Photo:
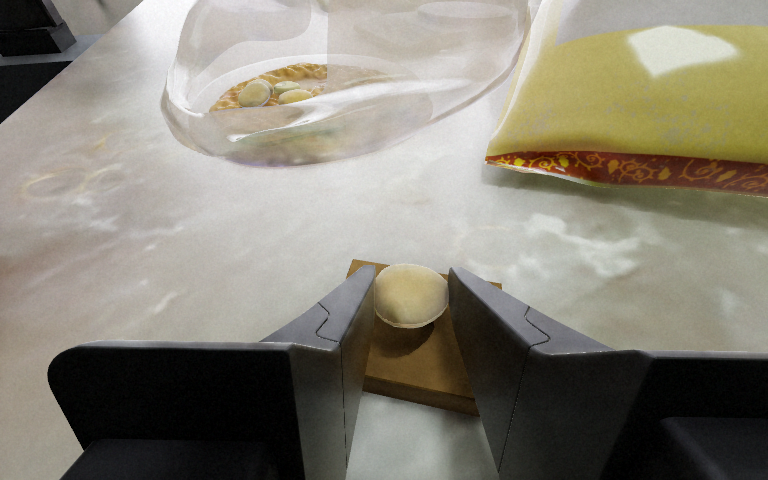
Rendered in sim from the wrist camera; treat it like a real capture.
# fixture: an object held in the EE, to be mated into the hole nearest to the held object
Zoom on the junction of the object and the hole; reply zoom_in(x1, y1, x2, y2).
zoom_in(310, 210, 510, 410)
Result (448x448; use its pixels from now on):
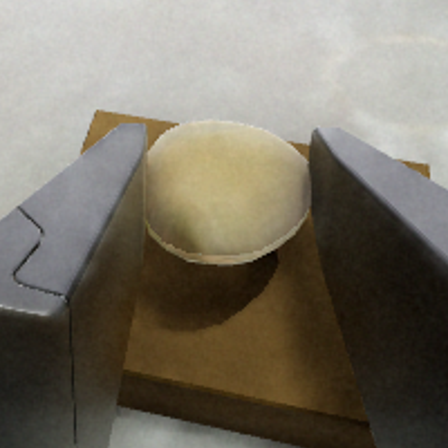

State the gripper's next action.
Swing the object's back end 8° toward the camera, pivoting on its leading end. Shift the object 5.1 mm left and 3.4 mm toward the camera. Then slide it straight in.

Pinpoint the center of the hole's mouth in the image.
(187, 241)

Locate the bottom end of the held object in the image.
(222, 205)

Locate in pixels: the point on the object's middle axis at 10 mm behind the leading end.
(226, 160)

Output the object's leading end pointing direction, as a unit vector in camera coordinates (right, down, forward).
[-0.01, 0.80, 0.60]

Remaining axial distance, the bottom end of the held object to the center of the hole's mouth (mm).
6.5 mm

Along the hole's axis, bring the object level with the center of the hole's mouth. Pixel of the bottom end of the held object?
(219, 227)

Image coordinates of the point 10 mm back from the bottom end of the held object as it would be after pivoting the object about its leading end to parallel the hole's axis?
(226, 167)
